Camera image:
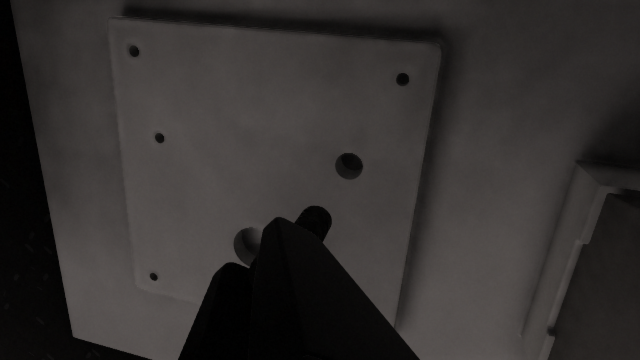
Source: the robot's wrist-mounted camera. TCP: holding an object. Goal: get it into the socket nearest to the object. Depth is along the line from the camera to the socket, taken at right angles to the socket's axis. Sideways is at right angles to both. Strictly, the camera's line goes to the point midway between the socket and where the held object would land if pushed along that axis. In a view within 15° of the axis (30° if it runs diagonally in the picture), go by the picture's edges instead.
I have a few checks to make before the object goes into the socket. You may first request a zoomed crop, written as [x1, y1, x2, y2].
[250, 90, 400, 240]
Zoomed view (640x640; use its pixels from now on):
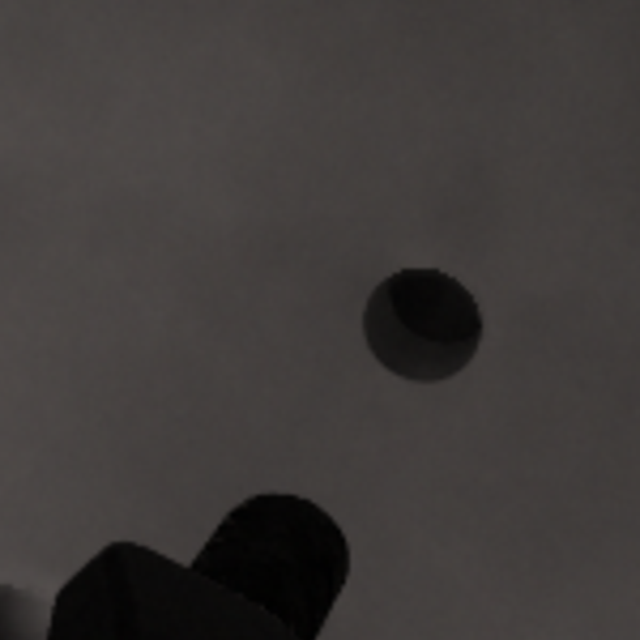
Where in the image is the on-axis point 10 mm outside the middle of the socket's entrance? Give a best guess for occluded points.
[395, 368]
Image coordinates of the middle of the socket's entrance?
[421, 325]
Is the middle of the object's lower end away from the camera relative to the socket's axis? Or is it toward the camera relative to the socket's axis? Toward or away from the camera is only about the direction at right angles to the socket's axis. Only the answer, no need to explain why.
away
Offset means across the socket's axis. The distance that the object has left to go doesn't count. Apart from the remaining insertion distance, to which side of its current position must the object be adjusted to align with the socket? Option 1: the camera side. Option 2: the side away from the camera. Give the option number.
1
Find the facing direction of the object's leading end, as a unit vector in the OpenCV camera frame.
[0.25, -0.33, 0.91]
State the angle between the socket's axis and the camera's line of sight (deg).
21°
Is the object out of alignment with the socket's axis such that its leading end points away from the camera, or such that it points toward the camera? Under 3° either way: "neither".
neither
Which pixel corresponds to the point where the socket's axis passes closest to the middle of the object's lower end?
[317, 495]
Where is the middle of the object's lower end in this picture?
[284, 552]
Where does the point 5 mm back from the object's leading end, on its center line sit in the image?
[261, 588]
